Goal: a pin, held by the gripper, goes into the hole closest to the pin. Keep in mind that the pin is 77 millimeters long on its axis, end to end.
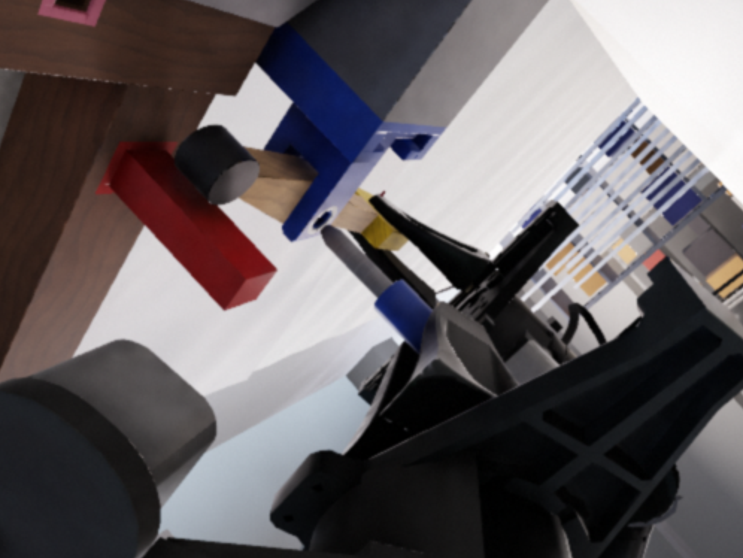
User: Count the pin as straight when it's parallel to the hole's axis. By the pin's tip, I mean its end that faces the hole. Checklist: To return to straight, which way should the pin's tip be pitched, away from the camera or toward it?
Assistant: The tip should be pitched 3° toward the camera.
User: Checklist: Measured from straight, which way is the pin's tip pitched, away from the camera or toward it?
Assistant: The tip is pitched 3° away from the camera.
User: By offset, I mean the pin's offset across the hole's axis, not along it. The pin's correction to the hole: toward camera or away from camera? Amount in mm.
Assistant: Away from camera, 7.3 mm.
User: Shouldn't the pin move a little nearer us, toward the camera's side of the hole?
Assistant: No
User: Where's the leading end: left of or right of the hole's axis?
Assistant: Left
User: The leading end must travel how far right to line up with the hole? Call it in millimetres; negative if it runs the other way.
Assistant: 1.6
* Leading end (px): [324, 228]
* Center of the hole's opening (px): [322, 220]
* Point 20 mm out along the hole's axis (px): [358, 257]
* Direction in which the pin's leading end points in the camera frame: [-0.70, -0.71, 0.09]
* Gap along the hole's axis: 5.2 mm
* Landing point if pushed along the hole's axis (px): [314, 218]
